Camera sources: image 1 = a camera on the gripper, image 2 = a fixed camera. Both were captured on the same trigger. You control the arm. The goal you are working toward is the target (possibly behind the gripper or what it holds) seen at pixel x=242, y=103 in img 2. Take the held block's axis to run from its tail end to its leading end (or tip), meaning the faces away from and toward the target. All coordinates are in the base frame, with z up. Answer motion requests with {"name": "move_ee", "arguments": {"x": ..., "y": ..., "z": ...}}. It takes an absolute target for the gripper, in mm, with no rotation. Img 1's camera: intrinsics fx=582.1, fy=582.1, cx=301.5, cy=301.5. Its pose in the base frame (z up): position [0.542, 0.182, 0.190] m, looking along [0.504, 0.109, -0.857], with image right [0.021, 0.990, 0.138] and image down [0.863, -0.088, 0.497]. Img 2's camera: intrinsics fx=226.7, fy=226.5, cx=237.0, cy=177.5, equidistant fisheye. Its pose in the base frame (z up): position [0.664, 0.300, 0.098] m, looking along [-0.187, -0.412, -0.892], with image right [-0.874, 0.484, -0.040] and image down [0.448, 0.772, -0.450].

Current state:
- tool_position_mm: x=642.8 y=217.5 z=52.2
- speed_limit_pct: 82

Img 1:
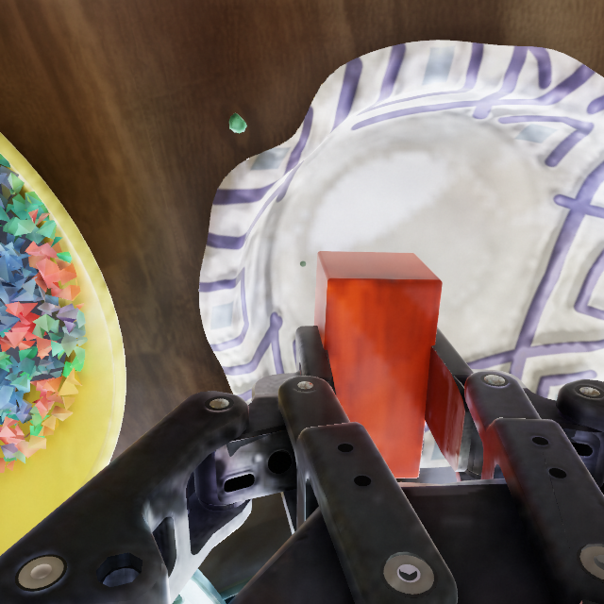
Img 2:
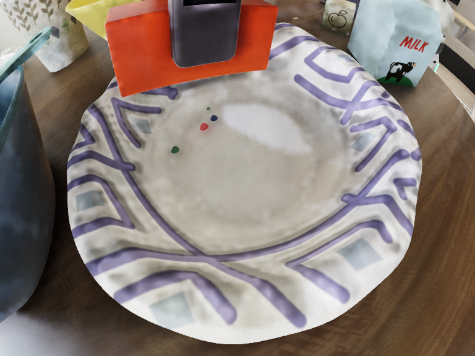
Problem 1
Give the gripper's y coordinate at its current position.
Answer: 217.5 mm
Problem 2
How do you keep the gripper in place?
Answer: {"name": "move_ee", "arguments": {"x": 642.8, "y": 217.5, "z": 52.2}}
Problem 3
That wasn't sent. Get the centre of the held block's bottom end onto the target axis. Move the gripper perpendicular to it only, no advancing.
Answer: {"name": "move_ee", "arguments": {"x": 632.0, "y": 243.4, "z": 52.2}}
